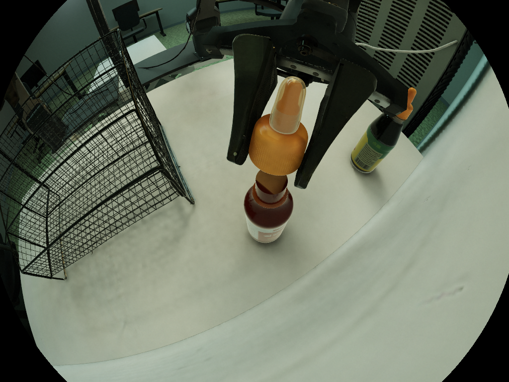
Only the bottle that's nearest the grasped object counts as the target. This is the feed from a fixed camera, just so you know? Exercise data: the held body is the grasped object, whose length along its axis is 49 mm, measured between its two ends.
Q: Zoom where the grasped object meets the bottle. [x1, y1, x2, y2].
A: [190, 70, 360, 240]
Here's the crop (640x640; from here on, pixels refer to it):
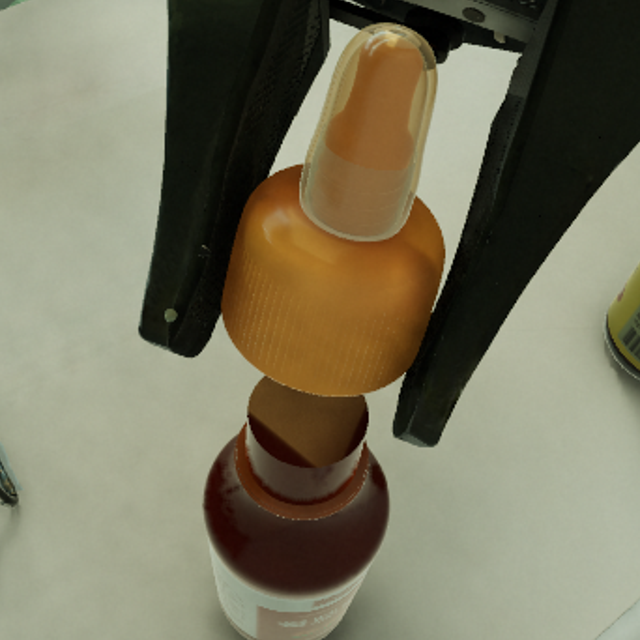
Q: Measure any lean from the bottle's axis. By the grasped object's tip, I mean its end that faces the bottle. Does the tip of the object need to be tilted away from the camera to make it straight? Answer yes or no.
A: yes
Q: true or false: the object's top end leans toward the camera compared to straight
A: false
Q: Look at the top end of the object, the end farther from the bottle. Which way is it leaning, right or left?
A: Right
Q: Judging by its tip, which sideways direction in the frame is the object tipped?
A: Left
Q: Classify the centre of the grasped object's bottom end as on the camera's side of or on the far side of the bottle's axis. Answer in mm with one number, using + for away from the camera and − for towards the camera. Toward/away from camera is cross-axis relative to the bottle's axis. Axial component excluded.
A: -0.1
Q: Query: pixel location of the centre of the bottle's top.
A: (308, 412)
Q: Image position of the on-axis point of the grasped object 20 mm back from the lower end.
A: (349, 221)
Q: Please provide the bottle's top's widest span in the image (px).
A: 122
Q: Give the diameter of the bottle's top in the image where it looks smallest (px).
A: 106
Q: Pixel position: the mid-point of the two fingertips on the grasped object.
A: (292, 389)
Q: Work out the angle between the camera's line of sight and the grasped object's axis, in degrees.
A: 44
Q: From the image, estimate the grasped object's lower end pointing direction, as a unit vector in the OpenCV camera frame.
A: [-0.11, 0.52, 0.85]
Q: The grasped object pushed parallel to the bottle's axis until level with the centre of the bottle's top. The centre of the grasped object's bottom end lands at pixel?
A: (308, 412)
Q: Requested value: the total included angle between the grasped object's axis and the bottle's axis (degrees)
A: 9
